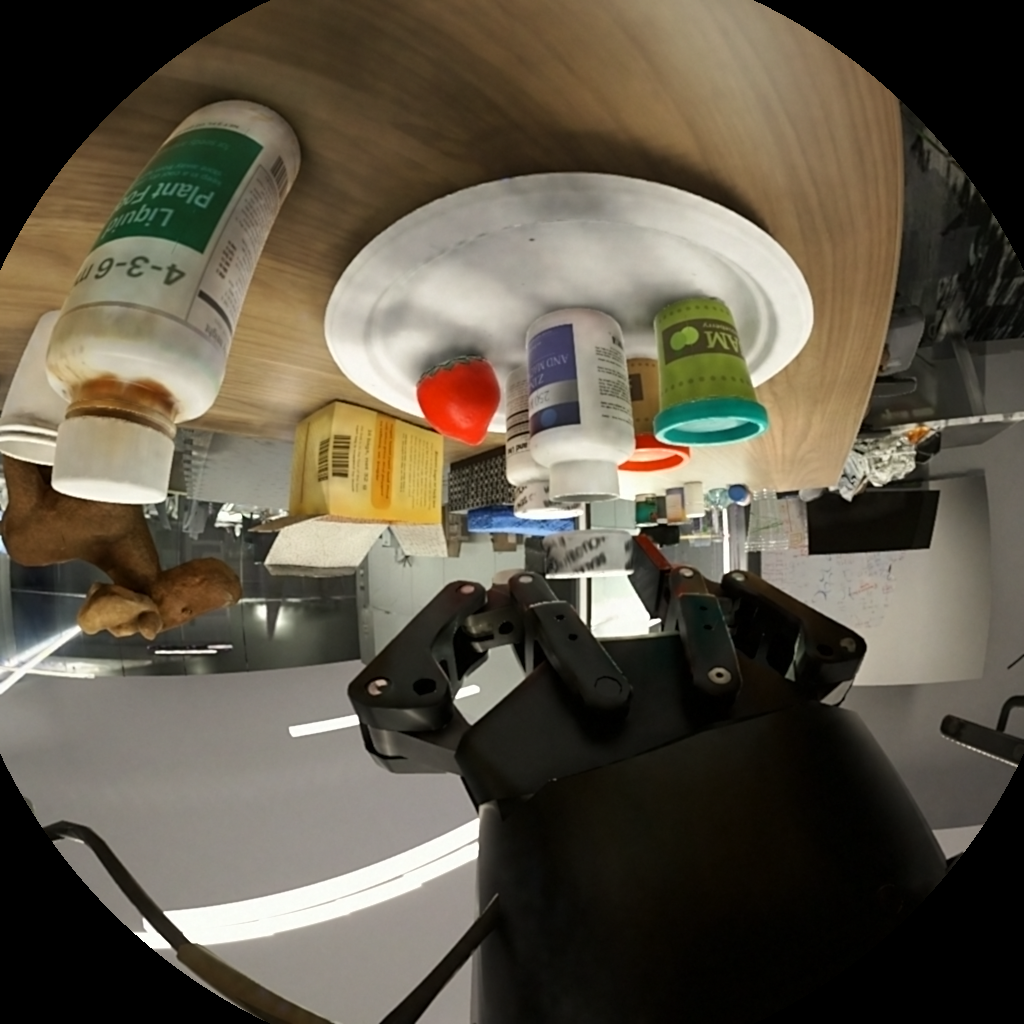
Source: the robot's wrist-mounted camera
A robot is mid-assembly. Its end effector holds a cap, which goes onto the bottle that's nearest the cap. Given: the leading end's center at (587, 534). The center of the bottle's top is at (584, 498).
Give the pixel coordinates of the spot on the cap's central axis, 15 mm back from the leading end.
(588, 569)
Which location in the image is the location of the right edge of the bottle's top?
(620, 497)
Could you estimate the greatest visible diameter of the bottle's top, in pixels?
71 px
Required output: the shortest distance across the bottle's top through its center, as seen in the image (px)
9 px
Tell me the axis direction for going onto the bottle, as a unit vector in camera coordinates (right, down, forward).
[-0.01, -1.00, 0.10]
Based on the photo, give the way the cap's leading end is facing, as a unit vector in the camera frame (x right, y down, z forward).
[-0.02, -0.98, 0.18]
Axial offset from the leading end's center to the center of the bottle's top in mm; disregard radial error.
15.5 mm
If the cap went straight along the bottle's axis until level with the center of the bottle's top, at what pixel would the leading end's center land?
(586, 499)
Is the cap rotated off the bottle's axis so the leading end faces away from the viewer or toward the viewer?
away
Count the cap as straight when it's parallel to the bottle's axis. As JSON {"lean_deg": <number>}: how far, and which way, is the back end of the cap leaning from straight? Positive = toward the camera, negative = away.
{"lean_deg": 5}
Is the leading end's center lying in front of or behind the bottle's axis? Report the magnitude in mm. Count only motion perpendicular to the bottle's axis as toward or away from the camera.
Unclear from this view: probably between 6.0 mm in front and 9.0 mm behind. I'd look again from closer, or from another side.
